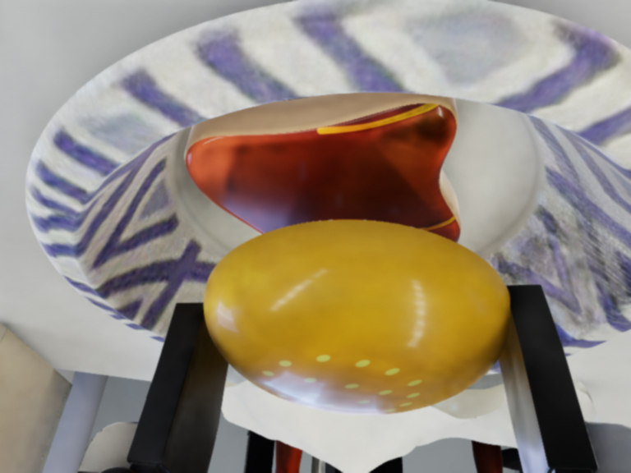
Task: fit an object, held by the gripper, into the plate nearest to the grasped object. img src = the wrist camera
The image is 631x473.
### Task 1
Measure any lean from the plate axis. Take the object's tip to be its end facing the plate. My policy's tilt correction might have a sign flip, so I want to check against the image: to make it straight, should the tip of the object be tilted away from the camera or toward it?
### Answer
The tip should be tilted toward the camera.

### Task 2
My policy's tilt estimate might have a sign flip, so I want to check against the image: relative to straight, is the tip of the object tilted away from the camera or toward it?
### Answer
The tip is tilted away from the camera.

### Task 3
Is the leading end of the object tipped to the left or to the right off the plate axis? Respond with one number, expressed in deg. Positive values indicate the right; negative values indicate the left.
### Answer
1

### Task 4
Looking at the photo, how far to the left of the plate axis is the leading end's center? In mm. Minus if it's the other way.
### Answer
-0.6

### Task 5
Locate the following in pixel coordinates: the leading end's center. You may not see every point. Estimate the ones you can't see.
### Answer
[352, 318]

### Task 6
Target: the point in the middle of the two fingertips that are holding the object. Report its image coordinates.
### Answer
[354, 298]

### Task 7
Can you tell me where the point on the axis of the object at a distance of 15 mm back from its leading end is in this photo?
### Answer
[350, 376]

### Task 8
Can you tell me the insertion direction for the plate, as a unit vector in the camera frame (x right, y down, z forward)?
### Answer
[0.06, -0.84, 0.54]

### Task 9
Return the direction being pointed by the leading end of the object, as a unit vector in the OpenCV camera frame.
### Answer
[0.09, -0.75, 0.66]

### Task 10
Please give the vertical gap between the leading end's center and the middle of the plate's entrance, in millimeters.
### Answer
6.0 mm

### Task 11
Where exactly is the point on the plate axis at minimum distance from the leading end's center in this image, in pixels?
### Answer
[350, 320]

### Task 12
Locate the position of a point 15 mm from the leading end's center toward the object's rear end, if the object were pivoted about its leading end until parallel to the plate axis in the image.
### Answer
[352, 380]

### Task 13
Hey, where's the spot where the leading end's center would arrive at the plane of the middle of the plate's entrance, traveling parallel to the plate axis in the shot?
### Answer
[353, 296]

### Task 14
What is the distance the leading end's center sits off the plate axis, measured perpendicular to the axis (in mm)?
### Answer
1.5 mm
